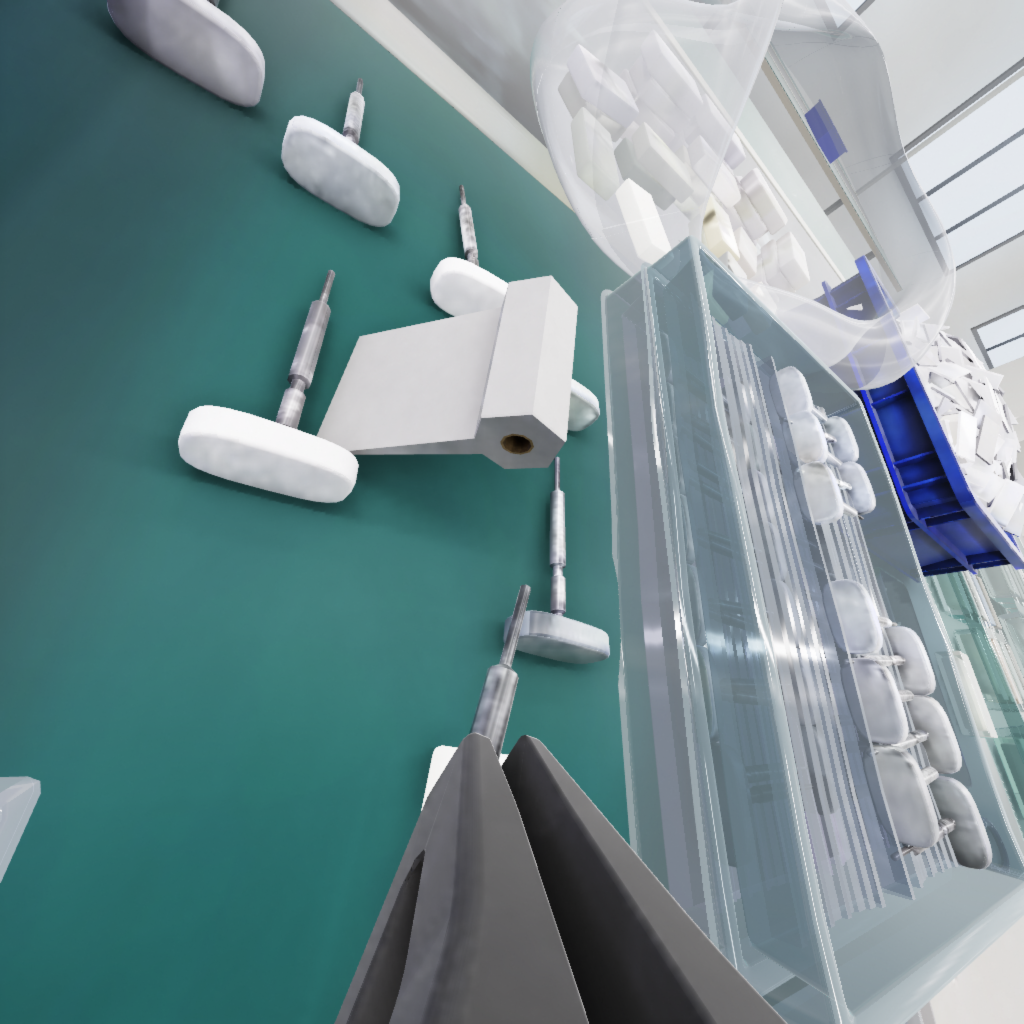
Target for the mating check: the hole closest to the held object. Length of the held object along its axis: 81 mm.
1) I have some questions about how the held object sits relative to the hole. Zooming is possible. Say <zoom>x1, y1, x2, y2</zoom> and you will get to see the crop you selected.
<zoom>350, 330, 810, 790</zoom>
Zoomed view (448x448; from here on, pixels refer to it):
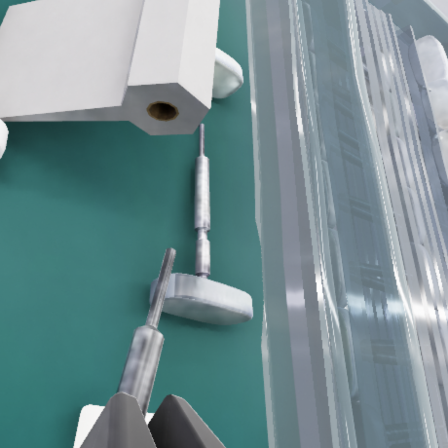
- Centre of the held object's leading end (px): (171, 249)
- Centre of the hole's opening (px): (162, 111)
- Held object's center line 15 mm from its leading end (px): (154, 313)
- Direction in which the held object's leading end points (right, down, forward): [0.24, -0.72, 0.65]
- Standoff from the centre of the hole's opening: 33.1 mm
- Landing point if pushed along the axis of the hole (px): (186, 125)

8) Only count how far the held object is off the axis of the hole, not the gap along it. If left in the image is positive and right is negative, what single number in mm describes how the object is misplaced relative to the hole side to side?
-6.3 mm

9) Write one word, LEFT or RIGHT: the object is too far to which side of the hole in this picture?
RIGHT

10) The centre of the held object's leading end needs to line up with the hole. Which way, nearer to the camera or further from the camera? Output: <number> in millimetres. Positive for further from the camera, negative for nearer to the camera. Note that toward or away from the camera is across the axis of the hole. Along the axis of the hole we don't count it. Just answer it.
-4.4

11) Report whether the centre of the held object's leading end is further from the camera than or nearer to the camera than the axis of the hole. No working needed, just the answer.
Further

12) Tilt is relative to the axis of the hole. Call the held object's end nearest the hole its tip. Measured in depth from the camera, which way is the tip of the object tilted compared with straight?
Away from the camera

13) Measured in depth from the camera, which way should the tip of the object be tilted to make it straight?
Toward the camera
